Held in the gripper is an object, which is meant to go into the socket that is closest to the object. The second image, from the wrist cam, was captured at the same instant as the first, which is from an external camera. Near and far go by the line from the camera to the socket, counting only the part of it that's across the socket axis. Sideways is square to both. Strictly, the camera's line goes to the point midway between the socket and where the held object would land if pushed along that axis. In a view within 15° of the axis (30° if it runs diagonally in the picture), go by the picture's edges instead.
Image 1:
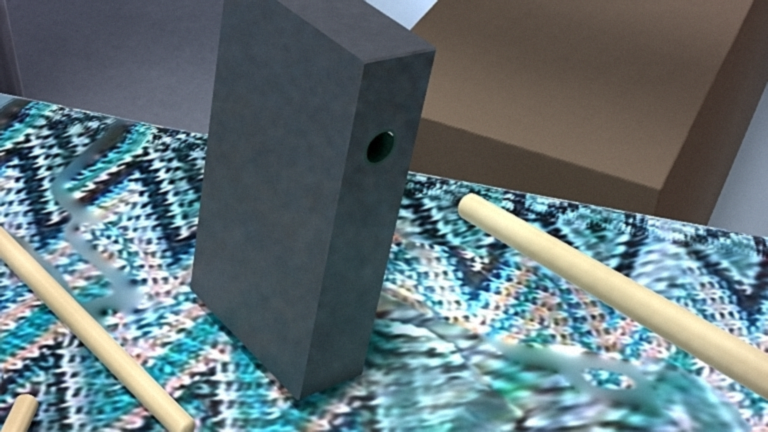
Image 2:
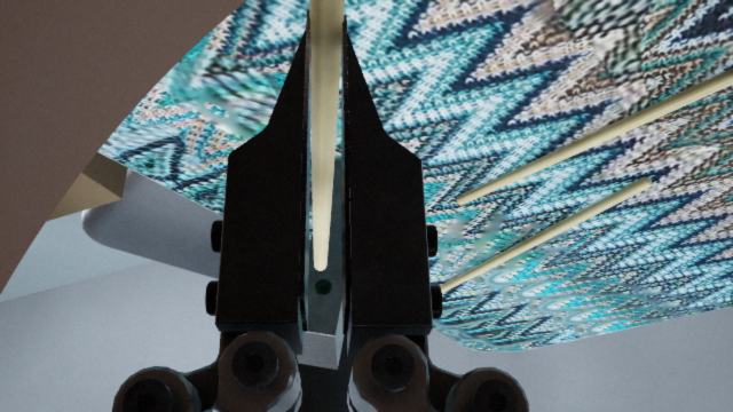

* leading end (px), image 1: (465,204)
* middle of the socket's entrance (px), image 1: (380,147)
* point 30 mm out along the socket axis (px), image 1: (465,212)
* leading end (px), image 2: (320,265)
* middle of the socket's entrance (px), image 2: (323,286)
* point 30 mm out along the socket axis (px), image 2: (320,260)
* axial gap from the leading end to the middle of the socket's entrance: 30 mm
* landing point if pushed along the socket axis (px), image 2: (323,290)
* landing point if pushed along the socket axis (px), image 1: (381,140)

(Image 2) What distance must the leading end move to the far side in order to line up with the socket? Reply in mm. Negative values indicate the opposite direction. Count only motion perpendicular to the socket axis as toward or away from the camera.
2

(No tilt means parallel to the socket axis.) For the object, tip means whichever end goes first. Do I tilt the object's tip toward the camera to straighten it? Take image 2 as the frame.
Yes.

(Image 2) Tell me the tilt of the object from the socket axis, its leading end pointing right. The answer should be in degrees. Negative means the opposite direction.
-2

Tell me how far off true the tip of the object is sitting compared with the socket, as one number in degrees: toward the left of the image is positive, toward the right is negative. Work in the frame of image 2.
2°

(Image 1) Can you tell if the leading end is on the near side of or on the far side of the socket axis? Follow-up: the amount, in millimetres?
near side, 1 mm

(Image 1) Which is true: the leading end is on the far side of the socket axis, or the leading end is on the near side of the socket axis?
near side

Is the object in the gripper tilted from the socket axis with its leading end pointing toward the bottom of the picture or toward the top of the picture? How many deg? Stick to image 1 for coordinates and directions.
down, 5°

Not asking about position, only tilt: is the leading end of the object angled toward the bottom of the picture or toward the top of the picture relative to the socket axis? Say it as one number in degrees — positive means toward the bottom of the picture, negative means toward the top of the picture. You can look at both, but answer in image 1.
5
